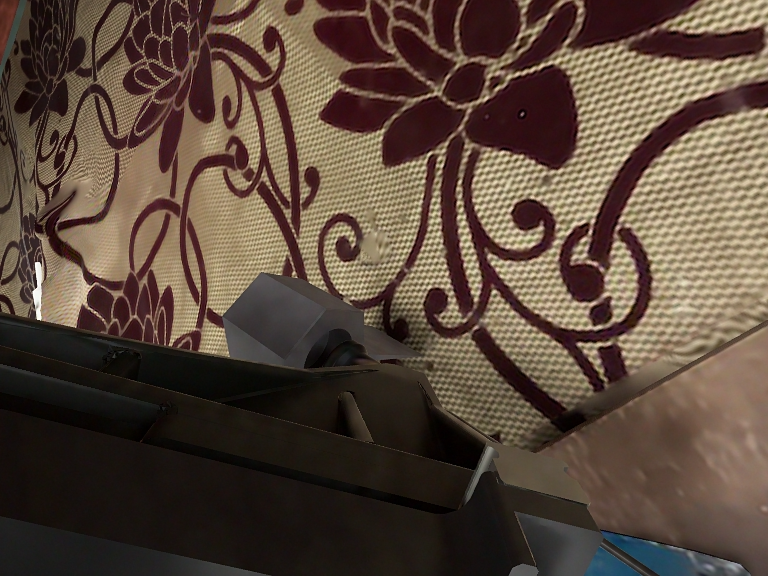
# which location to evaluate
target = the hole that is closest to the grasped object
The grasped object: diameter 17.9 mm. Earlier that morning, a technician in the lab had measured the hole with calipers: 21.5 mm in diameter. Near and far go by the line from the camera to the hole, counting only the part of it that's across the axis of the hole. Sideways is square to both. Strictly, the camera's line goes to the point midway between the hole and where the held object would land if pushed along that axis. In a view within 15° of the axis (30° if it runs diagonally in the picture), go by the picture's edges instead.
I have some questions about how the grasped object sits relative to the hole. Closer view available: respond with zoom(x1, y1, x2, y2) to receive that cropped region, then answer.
zoom(270, 300, 390, 420)
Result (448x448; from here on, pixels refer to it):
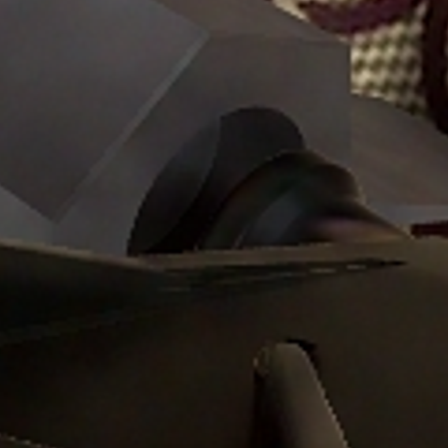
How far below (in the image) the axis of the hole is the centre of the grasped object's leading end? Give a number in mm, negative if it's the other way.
-0.5
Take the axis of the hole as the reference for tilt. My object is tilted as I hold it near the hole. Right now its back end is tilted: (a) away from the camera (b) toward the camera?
a
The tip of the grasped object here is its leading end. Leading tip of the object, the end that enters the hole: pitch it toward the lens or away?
Away
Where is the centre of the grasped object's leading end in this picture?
(259, 237)
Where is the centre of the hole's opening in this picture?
(220, 219)
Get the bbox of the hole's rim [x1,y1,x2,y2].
[124, 106, 307, 330]
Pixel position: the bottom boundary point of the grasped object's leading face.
(200, 325)
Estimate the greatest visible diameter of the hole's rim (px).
250
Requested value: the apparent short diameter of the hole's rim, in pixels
144
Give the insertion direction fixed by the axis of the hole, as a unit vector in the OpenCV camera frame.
[-0.75, -0.36, 0.56]
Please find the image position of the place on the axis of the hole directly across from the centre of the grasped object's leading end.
(257, 243)
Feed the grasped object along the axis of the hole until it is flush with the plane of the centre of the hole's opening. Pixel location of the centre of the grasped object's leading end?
(222, 213)
